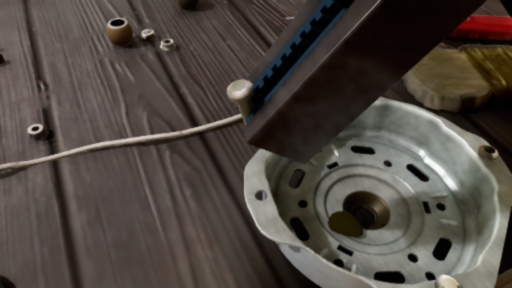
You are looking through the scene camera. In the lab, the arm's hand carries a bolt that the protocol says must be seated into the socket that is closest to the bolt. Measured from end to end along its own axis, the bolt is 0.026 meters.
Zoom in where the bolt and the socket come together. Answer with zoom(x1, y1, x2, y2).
zoom(170, 60, 370, 260)
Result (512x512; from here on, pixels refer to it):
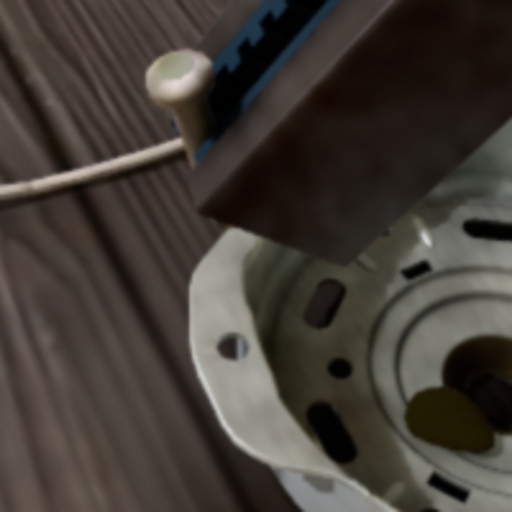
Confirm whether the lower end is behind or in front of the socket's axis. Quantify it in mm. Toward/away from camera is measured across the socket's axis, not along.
behind, 3 mm
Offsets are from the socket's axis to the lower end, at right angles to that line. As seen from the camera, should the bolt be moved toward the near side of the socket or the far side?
near
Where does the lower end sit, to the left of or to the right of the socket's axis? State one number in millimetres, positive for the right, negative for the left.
-2
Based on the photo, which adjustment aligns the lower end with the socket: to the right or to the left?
right
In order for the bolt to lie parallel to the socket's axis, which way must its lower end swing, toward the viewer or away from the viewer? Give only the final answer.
toward
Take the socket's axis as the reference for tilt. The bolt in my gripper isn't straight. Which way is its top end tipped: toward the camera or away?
Toward the camera.
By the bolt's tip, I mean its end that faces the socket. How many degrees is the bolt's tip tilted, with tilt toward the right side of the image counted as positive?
15°
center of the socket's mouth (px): [233, 346]
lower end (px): [229, 219]
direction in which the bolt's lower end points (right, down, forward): [0.23, 0.62, 0.75]
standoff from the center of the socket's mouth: 22 mm
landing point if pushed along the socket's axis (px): [223, 329]
